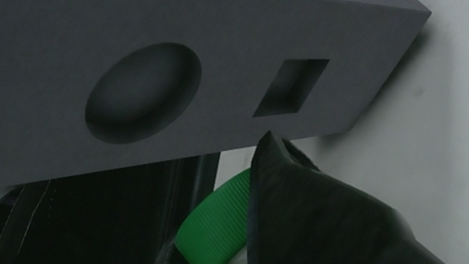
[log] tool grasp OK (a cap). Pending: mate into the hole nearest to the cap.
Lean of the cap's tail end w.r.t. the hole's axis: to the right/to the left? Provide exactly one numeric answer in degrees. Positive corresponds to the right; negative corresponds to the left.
0.2
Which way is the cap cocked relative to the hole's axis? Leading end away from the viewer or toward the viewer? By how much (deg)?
Toward, 7.4°
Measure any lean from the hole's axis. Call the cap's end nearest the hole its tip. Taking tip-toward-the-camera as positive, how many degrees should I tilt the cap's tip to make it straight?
-7.4 degrees
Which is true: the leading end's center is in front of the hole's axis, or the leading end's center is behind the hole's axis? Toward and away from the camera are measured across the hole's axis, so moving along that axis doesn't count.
In front
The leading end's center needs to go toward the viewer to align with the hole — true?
No
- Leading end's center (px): (229, 205)
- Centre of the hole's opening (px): (146, 96)
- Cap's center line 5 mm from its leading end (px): (243, 221)
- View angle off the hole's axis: 52.9°
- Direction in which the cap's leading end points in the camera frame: [-0.63, -0.73, 0.27]
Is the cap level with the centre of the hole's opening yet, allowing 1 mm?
No
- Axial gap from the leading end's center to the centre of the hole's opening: 41 mm
